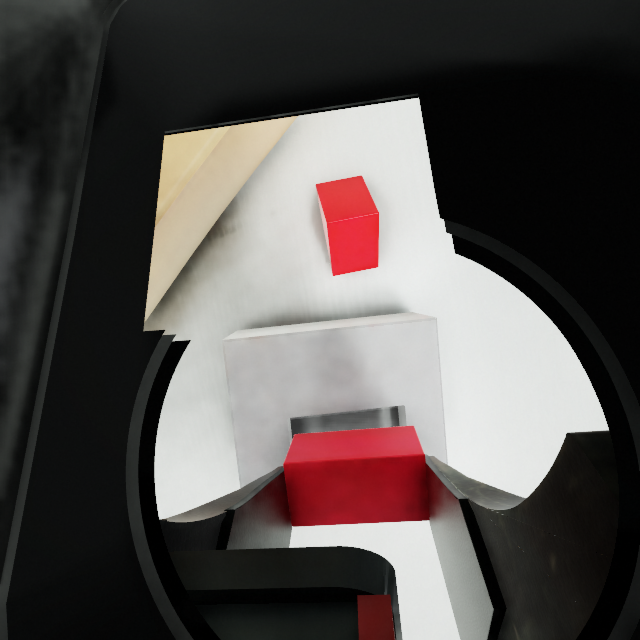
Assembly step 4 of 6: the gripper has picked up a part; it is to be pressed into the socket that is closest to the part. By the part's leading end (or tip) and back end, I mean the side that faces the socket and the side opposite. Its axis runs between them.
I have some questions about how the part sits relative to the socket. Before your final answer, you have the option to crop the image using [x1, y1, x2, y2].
[220, 320, 450, 550]
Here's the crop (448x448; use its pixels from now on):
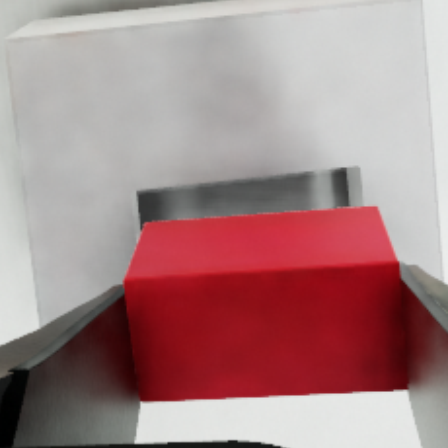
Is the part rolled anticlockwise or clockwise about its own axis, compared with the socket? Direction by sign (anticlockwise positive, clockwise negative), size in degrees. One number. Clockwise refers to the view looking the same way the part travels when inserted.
+1
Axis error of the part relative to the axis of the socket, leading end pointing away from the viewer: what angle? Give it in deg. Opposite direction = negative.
-1
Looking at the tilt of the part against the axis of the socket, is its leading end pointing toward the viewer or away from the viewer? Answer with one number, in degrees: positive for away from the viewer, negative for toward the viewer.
-1
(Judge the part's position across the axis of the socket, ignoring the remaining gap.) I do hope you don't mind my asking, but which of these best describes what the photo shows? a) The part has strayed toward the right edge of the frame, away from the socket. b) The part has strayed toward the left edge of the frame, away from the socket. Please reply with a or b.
a
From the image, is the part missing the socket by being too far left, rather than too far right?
No
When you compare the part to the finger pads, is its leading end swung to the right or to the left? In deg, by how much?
0 degrees
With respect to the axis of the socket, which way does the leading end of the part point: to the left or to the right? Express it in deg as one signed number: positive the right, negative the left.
+8
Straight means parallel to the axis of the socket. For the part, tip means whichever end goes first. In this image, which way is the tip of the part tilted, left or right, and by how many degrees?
Right, 8 degrees
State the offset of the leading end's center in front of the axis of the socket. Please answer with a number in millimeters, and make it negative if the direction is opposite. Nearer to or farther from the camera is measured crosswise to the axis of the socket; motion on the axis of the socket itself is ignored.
-2.2
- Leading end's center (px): [265, 267]
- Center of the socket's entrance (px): [251, 237]
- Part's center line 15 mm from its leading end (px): [265, 304]
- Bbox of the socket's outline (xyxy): [130, 165, 370, 307]
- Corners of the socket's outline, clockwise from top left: [130, 191], [360, 165], [370, 281], [144, 307]
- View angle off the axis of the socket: 23 degrees
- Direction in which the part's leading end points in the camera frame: [0.09, -0.13, 0.99]
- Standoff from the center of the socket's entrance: 12.1 mm
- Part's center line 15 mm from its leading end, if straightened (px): [275, 301]
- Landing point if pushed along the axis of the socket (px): [258, 244]
